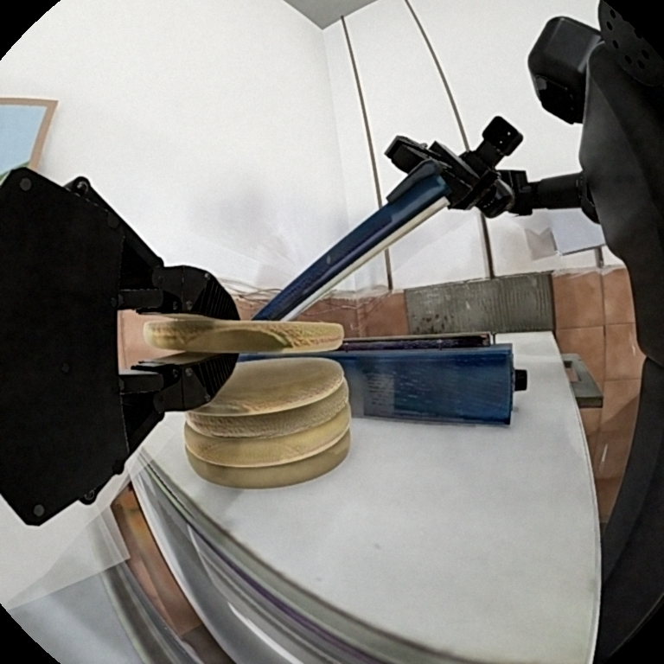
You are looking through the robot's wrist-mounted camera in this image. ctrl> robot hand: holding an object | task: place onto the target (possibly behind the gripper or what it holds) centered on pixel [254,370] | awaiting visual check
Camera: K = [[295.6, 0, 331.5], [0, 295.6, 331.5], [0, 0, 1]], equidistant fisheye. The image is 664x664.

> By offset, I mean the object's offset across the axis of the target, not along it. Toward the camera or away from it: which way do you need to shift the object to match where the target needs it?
Away
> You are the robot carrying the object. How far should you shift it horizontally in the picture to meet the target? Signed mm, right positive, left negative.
+8.0 mm
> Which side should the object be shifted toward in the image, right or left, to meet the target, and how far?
Right, 8.0 mm
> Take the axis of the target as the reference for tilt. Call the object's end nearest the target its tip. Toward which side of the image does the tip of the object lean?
Left
